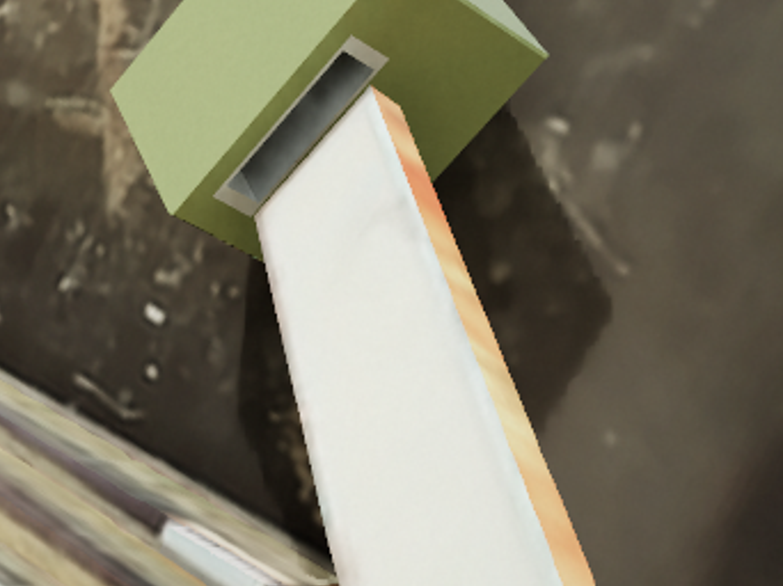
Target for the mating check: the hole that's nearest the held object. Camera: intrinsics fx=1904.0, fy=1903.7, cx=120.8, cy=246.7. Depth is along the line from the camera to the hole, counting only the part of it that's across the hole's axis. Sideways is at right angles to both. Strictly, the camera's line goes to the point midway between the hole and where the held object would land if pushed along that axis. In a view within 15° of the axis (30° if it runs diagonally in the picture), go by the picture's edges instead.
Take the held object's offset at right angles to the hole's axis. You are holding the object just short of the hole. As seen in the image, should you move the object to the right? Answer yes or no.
No
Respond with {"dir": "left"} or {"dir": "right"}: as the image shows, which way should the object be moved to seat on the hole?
{"dir": "left"}
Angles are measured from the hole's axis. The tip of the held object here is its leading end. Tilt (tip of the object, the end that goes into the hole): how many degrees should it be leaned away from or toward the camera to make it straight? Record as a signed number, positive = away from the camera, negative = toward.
-13.6°
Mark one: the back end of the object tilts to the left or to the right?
left
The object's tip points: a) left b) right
b
